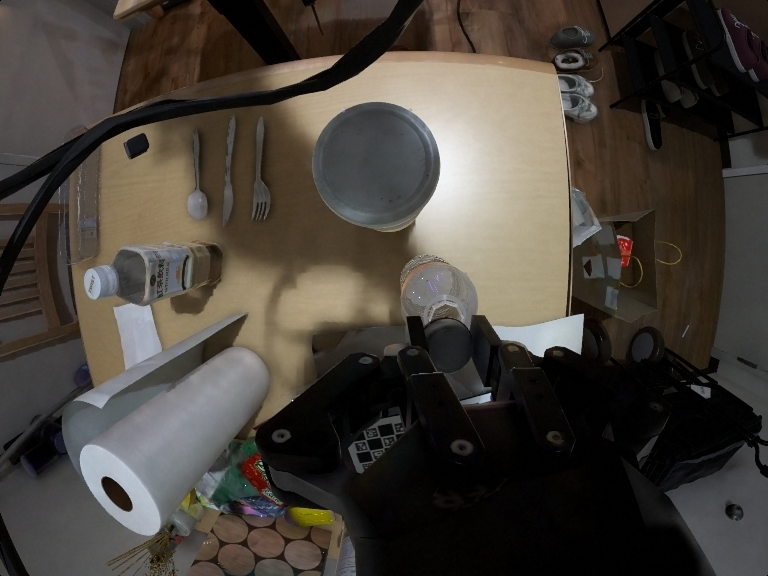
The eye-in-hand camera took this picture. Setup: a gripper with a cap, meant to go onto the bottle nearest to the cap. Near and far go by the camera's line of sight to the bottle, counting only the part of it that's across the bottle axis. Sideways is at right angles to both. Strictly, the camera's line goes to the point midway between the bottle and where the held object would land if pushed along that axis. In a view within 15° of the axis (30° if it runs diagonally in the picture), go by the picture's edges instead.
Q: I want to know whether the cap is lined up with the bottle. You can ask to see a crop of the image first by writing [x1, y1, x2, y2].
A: [390, 270, 530, 410]
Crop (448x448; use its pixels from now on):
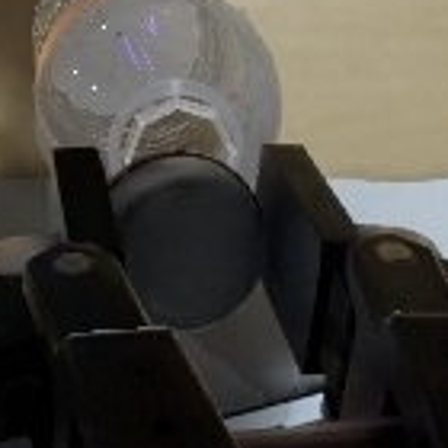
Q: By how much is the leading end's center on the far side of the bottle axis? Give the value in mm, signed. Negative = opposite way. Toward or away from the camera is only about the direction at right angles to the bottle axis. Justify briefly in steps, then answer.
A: Leading end at (174, 238), bottle at (180, 157)
Gap along the axis ≈ 56.3 mm
Pushed straight on, it lands at (142, 154)
Its miss has a component of 19.4 px towards the camera
Scale that way ≈ 4.43 px/mm
Offset = 19.4 / 4.43 = 4.4 mm
Answer: -4.4
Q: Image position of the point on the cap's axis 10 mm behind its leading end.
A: (186, 253)
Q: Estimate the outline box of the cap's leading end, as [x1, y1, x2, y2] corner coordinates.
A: [86, 149, 260, 325]
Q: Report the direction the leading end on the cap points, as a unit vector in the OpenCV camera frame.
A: [0.00, -0.06, 1.00]
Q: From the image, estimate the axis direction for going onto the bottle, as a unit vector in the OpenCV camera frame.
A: [0.05, -0.16, 0.99]
